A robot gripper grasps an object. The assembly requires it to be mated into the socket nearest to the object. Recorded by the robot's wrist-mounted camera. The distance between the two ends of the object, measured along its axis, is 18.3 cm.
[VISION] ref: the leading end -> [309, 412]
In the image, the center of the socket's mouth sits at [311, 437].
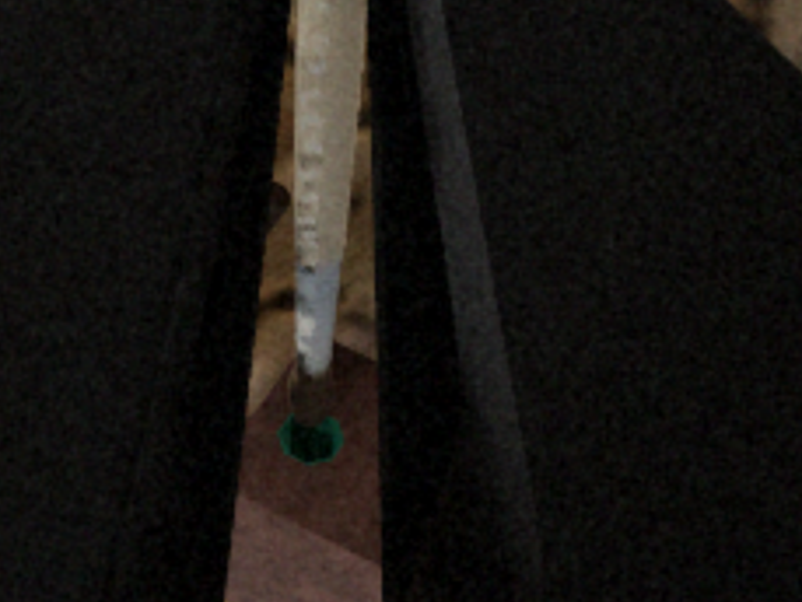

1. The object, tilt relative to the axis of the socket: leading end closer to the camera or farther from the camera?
Farther
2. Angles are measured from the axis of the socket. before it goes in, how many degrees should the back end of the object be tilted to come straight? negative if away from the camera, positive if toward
-2°
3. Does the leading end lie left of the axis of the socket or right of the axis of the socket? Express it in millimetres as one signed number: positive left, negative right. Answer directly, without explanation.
+0.5
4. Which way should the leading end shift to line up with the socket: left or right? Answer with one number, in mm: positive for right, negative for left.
+0.5
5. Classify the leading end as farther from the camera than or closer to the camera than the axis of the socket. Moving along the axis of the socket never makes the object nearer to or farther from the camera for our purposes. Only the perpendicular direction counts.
Farther
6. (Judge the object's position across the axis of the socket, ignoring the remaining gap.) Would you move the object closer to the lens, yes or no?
Yes
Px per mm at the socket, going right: 8.3
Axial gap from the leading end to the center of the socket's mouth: 1.5 mm
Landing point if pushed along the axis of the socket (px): [309, 417]
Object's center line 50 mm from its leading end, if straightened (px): [329, 212]
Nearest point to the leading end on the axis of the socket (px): [311, 432]
